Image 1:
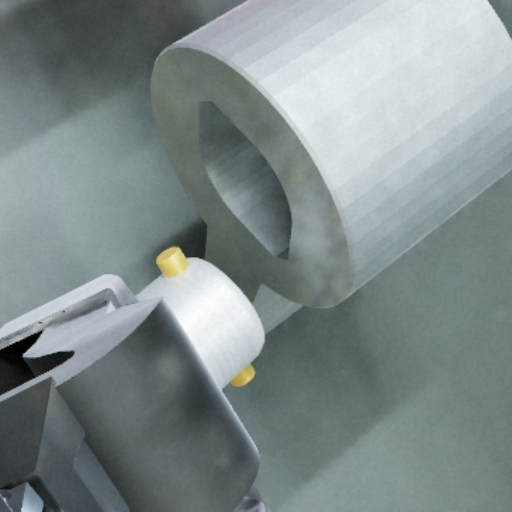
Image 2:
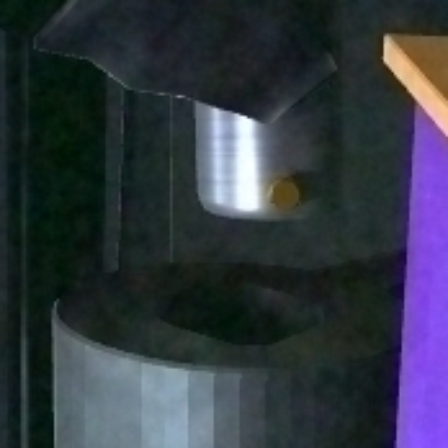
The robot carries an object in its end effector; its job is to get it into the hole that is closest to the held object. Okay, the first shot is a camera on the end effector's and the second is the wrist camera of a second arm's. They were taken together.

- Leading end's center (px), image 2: (271, 208)
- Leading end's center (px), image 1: (224, 302)
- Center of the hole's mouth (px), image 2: (239, 311)
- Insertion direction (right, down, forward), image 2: [-0.08, 0.91, 0.41]
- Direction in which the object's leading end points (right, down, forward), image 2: [-0.03, 0.93, 0.36]
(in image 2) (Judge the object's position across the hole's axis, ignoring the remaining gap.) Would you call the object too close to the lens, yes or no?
No
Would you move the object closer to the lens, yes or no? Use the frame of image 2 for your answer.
Yes
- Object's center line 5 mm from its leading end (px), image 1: (202, 322)
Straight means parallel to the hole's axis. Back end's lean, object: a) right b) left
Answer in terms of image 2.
b
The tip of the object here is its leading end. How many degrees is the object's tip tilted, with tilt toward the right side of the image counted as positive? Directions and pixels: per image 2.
3°
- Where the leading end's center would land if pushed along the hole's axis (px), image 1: (267, 270)
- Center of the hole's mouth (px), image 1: (244, 182)
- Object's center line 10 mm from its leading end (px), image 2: (270, 132)
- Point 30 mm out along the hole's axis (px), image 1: (81, 291)
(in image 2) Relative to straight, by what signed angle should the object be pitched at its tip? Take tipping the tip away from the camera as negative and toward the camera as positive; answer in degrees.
-4°
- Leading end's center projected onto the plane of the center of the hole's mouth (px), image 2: (269, 274)
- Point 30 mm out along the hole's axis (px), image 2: (244, 75)
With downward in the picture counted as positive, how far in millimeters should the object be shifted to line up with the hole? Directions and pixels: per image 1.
-13.5 mm
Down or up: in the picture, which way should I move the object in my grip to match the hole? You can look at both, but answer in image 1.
up
